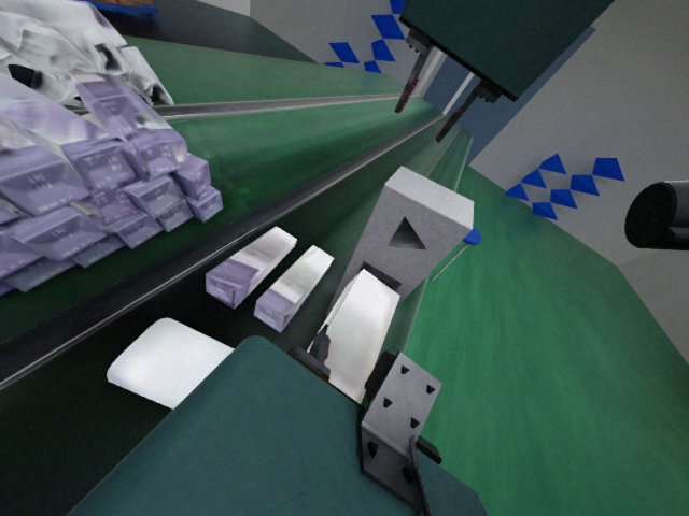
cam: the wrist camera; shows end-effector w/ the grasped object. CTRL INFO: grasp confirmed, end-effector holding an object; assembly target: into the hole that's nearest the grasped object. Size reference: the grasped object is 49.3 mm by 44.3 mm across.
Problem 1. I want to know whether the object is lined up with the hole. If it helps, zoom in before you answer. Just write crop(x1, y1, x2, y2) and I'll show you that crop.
crop(290, 240, 460, 410)
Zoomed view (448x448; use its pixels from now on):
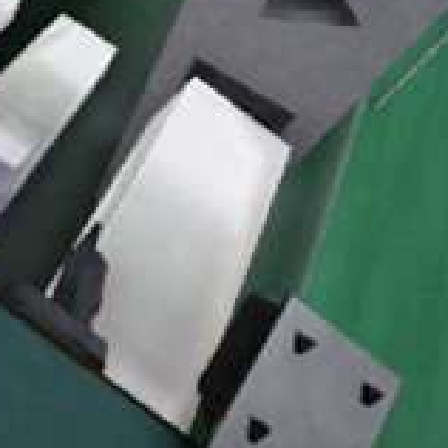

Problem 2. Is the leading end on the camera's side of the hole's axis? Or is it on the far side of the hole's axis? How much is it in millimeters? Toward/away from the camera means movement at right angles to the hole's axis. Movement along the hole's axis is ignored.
3 mm to the camera's side

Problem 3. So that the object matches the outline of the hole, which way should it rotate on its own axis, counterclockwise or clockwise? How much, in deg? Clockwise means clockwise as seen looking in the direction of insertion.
10.8° counterclockwise

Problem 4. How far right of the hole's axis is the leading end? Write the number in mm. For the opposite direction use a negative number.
0

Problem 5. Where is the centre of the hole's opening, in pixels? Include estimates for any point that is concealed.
[225, 114]

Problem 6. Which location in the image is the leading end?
[216, 132]

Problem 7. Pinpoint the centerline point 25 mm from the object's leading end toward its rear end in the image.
[194, 177]

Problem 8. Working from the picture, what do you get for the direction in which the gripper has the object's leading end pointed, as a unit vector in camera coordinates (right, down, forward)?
[0.45, -0.63, 0.63]

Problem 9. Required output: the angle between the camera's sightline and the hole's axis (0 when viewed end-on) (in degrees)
48.8

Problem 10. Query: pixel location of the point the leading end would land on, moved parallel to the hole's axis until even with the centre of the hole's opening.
[228, 110]

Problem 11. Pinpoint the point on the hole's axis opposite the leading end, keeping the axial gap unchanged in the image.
[213, 136]

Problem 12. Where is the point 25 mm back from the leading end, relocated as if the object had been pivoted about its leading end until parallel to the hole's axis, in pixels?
[194, 175]
